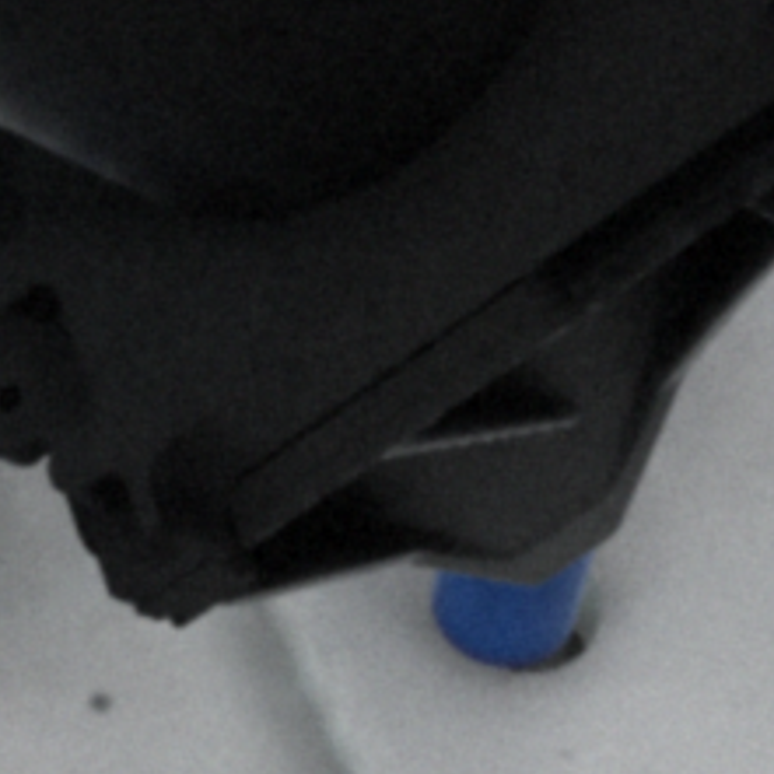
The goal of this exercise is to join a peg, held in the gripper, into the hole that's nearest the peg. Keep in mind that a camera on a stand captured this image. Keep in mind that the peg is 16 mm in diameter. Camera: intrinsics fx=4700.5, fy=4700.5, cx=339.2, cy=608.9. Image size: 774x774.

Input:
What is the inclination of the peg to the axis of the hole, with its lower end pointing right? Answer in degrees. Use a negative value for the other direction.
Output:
-3.1
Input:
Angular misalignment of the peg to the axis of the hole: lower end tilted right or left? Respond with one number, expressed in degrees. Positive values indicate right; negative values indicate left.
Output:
-3.1
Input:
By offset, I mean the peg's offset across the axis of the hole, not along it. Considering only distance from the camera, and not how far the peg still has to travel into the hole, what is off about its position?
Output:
It is too close to the camera
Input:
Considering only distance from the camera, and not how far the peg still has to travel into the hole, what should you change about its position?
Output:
Move it farther from the camera
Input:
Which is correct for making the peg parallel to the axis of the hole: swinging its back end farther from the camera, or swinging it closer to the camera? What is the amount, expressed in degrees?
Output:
1.6° closer
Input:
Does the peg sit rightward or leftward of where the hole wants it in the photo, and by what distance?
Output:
Leftward, 2.3 mm
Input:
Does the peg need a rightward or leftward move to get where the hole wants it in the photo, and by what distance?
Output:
Rightward, 2.3 mm
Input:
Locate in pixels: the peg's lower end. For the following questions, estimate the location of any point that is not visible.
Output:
(503, 606)
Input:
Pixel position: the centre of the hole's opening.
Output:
(525, 604)
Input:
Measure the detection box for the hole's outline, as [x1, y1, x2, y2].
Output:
[448, 538, 601, 671]
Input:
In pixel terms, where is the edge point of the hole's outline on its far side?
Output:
(535, 539)
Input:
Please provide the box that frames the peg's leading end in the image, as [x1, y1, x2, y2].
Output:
[430, 544, 575, 670]
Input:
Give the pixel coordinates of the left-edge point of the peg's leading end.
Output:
(430, 593)
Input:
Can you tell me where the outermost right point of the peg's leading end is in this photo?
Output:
(575, 620)
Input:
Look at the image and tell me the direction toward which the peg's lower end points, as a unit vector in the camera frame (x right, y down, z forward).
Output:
[-0.10, 0.52, 0.85]
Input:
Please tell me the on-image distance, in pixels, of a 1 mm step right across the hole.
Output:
9.2
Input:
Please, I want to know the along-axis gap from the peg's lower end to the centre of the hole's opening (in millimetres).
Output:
2.9
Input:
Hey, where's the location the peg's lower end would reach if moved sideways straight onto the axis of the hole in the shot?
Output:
(527, 591)
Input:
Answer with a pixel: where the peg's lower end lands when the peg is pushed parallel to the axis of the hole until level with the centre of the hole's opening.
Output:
(501, 620)
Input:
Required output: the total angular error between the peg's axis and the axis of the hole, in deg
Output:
3.5
